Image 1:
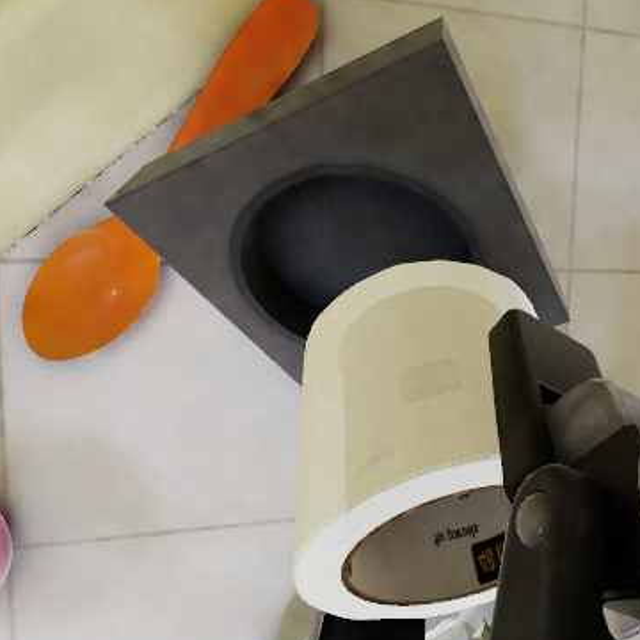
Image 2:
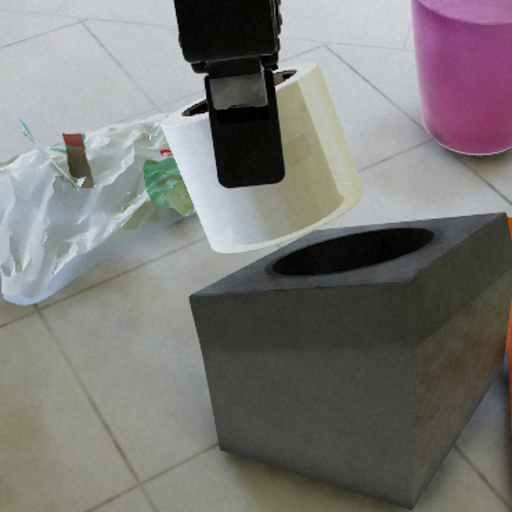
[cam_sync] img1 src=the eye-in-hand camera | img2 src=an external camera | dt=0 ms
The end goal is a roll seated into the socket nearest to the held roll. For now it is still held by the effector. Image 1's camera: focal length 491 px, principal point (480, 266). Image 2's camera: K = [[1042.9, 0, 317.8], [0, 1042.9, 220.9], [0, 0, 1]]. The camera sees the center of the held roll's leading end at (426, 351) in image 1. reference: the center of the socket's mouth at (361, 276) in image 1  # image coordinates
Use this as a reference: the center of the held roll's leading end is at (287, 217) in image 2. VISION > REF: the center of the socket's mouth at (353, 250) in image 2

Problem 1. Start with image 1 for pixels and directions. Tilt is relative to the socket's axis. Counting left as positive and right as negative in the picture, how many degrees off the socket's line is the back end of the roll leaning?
-9.8°
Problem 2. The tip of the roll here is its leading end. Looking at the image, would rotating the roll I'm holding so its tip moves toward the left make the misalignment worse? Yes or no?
Yes
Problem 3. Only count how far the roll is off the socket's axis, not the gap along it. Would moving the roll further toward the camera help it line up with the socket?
Yes
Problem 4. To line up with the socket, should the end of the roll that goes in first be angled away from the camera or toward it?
toward
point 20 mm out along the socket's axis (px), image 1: (349, 331)
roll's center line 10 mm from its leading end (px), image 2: (278, 192)
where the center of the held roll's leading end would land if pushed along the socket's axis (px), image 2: (297, 262)
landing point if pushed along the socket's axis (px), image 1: (428, 306)
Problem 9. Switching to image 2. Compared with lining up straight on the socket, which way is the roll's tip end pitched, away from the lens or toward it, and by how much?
Away from the lens, 5.6°
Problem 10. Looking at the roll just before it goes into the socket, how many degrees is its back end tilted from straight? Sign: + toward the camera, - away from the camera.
+5.6°
